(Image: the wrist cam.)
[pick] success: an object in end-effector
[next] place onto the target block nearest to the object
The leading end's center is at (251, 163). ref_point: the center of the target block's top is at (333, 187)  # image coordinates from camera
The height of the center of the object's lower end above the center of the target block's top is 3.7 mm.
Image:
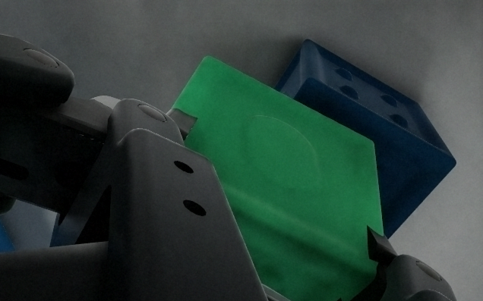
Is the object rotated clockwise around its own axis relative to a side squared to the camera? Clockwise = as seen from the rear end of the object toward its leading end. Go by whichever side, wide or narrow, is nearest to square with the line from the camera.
Yes
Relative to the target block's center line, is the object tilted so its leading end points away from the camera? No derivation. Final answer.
No
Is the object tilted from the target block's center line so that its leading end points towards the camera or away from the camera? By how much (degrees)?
Towards, 7.2 degrees
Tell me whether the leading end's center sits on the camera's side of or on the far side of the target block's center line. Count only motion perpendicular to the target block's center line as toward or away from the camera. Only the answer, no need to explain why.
Camera's side
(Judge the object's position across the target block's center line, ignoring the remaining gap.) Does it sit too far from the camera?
No.
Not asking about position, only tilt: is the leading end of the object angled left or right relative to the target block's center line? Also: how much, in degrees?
Right, 3.9 degrees
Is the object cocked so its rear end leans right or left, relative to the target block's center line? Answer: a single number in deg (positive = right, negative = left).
-3.9
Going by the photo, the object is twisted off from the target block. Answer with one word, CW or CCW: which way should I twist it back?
CW
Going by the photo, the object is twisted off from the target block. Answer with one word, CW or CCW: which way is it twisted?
CCW
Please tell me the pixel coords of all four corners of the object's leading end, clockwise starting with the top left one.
(206, 51), (376, 140), (286, 250), (146, 182)
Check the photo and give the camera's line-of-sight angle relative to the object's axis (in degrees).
35.9 degrees
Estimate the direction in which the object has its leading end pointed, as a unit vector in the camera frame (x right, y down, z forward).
[0.18, -0.54, 0.82]
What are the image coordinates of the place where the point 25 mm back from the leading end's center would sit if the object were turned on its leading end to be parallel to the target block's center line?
(243, 206)
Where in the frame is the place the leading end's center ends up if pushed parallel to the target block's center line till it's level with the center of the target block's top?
(252, 158)
